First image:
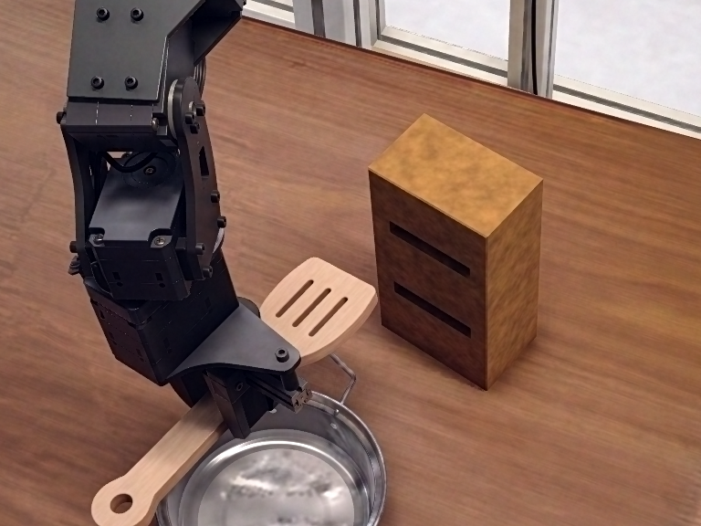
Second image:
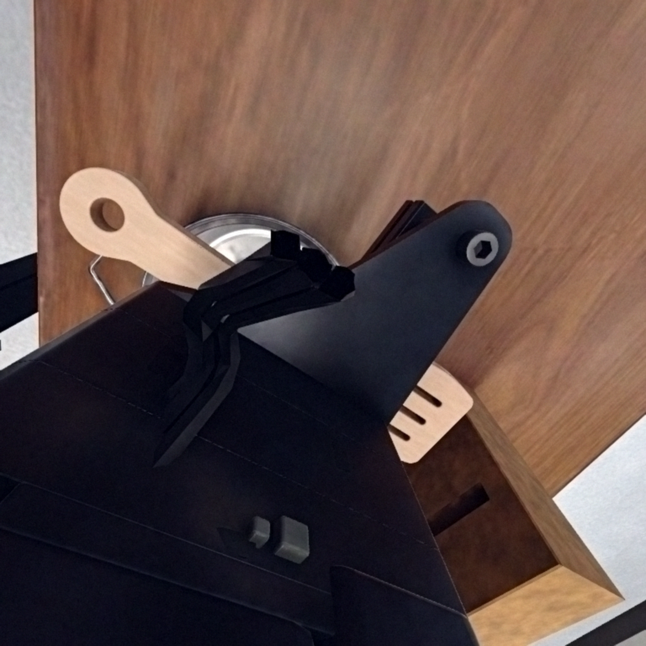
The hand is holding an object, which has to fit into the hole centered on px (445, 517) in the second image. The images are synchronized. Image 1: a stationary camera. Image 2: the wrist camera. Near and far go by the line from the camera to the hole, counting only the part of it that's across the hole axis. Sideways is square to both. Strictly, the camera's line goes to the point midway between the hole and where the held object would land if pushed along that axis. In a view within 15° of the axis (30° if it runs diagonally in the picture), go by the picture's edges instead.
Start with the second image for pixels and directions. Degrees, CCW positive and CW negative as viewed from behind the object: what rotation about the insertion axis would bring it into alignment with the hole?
-6.6°
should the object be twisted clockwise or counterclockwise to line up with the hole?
clockwise
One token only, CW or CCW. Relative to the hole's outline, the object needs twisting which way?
CW
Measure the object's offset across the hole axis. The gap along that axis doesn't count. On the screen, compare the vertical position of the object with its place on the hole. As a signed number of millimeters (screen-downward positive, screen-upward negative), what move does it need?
+30 mm
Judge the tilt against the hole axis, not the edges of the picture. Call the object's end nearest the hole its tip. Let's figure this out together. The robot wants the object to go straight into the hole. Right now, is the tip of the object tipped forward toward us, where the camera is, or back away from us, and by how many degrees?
Forward toward us, 1.5 degrees.
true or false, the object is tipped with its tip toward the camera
true
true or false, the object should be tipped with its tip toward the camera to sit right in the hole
false
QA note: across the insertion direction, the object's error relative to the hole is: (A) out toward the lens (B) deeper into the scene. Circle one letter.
A
